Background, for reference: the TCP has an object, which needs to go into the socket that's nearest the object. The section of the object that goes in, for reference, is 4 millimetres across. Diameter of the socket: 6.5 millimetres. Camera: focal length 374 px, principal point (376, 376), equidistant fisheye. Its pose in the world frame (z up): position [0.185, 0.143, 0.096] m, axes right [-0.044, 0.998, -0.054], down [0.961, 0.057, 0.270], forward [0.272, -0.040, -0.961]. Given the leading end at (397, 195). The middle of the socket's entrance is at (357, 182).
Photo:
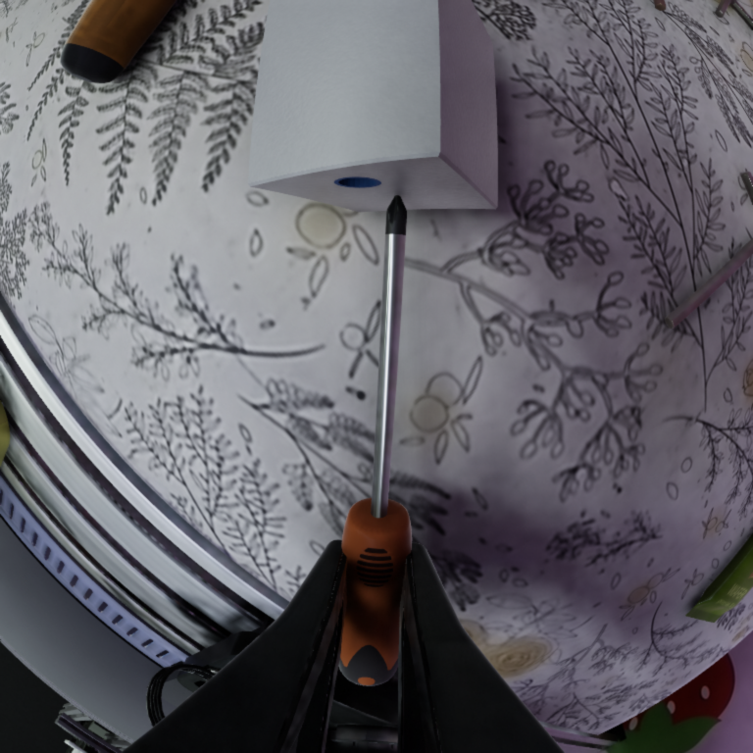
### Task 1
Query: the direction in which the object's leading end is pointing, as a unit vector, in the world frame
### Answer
[-1.00, 0.01, 0.04]
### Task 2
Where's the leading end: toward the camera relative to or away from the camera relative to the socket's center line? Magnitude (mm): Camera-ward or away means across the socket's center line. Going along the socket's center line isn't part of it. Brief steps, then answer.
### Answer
Leading end at (397, 195), socket at (357, 182)
Gap along the axis ≈ 0.3 mm
Pushed straight in, it lands at (397, 194)
Its miss has a component of 10.6 px away from the camera
Scale that way ≈ 1.2 px/mm
Offset = 10.6 / 1.2 = 8.8 mm
Answer: 8.8 mm away
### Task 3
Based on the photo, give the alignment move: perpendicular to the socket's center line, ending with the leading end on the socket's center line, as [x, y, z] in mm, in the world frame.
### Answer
[0.1, -6.7, 9.2]
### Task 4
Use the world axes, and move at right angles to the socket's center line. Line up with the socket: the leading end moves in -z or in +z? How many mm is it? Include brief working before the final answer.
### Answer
Move right ≈ -7.2 mm, along [-0.02, 1.00, -0.05]
Move away from the camera ≈ -8.8 mm, along [0.00, -0.05, -1.00]
z: -7.2 × -0.05 + -8.8 × -1.0 = 9.2 mm
Answer: 9.2 mm +z
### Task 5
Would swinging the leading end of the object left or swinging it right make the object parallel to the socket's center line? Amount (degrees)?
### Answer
1 degree left
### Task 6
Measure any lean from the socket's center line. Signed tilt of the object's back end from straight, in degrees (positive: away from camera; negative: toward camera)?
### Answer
+2°
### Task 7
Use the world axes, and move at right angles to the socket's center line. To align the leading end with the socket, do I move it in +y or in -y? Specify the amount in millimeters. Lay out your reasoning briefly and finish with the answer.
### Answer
Move right ≈ -7.2 mm, along [-0.02, 1.00, -0.05]
Move away from the camera ≈ -8.8 mm, along [0.00, -0.05, -1.00]
y: -7.2 × 1.0 + -8.8 × -0.05 = -6.8 mm
Answer: 6.8 mm -y
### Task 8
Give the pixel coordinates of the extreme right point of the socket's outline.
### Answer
(377, 183)
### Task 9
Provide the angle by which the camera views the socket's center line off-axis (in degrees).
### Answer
76
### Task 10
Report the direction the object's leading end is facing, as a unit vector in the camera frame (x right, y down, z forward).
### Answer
[0.05, -0.95, -0.31]
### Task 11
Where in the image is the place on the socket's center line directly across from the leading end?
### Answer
(357, 184)
